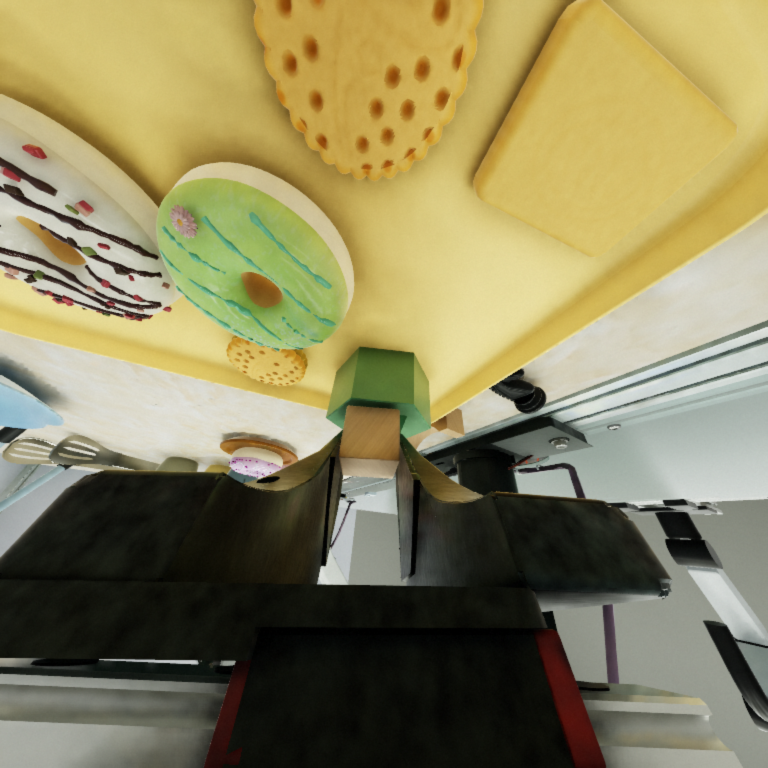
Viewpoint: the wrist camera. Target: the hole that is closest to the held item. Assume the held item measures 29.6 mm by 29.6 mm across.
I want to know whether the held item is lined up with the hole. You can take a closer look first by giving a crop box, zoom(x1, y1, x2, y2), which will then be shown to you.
zoom(300, 340, 440, 480)
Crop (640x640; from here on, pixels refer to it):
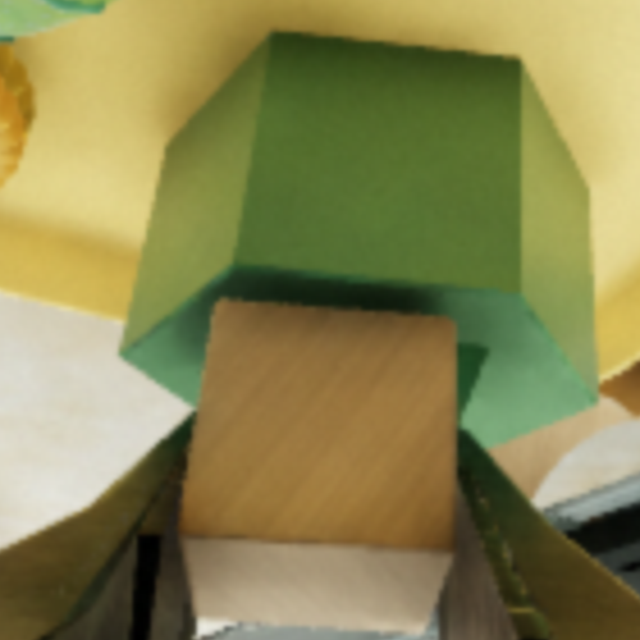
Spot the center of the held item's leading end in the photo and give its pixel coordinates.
(331, 365)
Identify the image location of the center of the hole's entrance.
(360, 383)
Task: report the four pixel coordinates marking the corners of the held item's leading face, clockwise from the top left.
(214, 295), (456, 314), (429, 423), (223, 408)
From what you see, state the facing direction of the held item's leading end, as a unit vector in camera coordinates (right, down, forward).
[0.04, -0.78, 0.62]
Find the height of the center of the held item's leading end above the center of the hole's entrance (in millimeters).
2.7 mm
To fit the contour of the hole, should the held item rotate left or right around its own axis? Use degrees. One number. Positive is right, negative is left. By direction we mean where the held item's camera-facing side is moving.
0.6
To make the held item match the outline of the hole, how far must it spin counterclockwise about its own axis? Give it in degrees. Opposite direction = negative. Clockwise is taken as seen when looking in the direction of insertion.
-0.6
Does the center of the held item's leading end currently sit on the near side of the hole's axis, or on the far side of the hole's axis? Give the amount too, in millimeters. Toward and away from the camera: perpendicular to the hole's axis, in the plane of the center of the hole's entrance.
Near side, 11.3 mm
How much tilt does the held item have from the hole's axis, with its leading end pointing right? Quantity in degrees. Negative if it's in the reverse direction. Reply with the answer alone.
-1.3
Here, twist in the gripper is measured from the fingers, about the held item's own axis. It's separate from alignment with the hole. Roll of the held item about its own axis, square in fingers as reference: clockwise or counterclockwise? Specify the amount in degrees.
Clockwise, 1.4°
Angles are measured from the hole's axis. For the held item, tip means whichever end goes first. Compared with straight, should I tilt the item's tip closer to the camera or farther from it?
Closer to the camera.
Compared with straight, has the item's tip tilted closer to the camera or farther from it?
Farther from the camera.
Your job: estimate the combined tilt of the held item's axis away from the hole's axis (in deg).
5.0°
